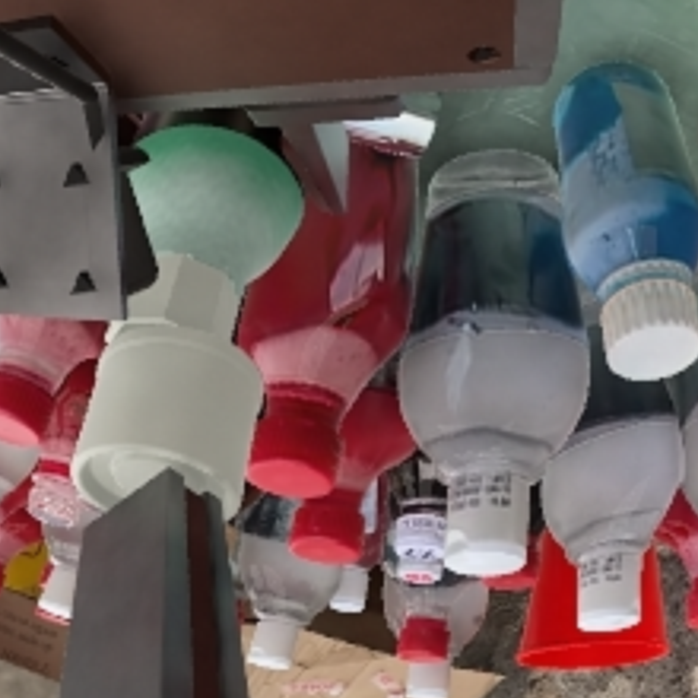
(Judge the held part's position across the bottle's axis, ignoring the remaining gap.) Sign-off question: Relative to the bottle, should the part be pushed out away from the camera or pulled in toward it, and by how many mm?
Out away from the camera, 12 mm
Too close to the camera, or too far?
Too close.
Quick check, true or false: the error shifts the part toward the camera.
True
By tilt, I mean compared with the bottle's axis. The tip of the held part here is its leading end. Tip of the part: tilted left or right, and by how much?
Left by 2°
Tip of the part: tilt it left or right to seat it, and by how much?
Right by 2°
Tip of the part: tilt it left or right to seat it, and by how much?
Right by 2°
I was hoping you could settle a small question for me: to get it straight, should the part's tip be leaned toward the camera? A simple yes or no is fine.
Yes
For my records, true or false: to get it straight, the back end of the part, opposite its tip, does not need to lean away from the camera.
False
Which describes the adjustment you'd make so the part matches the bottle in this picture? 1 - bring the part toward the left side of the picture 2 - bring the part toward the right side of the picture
1
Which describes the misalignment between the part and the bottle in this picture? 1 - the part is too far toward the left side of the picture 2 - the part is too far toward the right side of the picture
2
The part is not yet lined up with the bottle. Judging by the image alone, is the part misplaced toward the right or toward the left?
Toward the right
